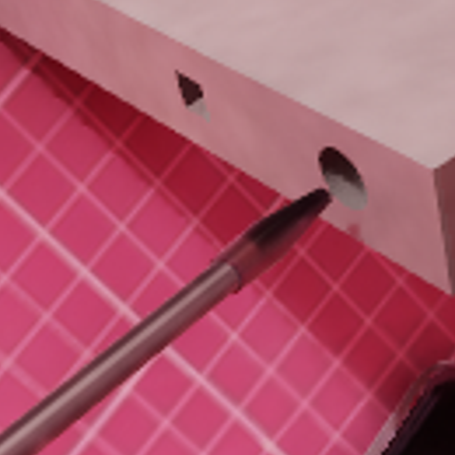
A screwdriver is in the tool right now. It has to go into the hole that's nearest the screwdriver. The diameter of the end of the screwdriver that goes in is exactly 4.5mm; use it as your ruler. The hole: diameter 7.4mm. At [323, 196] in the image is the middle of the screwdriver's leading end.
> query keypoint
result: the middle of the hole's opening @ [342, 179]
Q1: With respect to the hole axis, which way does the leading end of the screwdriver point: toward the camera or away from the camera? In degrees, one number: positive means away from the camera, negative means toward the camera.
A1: 20

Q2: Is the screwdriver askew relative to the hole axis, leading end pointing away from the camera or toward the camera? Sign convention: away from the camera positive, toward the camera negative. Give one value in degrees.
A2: 20

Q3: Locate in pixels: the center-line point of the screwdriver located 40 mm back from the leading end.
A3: [58, 413]

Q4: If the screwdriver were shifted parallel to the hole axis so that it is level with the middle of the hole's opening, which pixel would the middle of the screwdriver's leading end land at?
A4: [344, 182]

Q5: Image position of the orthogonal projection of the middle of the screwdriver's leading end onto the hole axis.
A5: [321, 193]
